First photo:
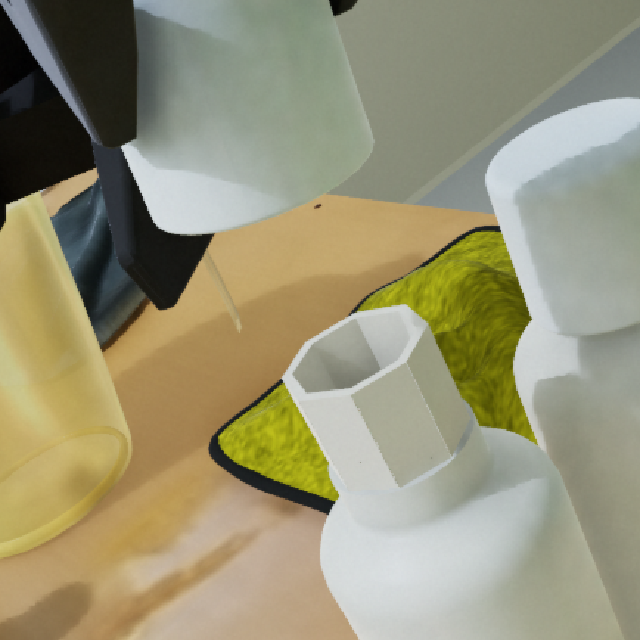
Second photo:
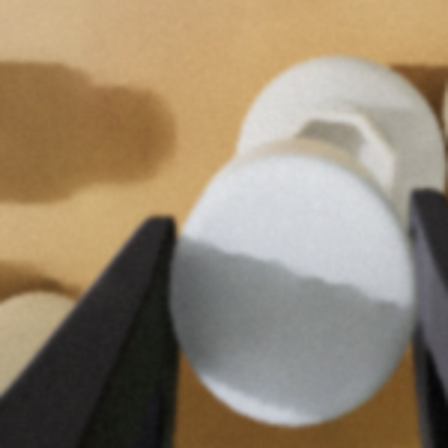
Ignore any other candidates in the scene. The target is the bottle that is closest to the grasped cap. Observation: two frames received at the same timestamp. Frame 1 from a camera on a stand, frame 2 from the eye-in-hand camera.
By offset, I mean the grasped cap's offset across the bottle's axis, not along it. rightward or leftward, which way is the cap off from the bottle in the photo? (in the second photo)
leftward
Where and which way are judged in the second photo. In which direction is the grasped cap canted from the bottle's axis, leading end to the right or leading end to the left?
left
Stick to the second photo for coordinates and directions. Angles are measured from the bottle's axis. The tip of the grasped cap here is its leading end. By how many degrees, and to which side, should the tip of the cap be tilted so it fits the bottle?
6° to the right
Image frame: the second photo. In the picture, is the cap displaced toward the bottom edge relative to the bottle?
Yes
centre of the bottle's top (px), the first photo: [353, 350]
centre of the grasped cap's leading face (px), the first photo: [263, 180]
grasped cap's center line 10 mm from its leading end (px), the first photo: [228, 87]
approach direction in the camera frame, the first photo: [0.37, 0.70, 0.61]
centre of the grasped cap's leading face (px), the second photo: [294, 248]
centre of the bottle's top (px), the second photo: [327, 178]
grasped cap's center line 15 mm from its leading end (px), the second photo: [294, 272]
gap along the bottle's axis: 25.8 mm
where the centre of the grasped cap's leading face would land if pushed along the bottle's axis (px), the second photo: [313, 219]
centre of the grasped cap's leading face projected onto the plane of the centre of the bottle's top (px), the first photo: [359, 372]
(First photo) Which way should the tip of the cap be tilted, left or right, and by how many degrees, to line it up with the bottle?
Right, 6 degrees
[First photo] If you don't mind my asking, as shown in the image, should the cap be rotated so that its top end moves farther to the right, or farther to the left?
Its top end should move 6° farther to the left.
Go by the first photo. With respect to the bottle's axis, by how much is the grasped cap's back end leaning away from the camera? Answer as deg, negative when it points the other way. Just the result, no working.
+1
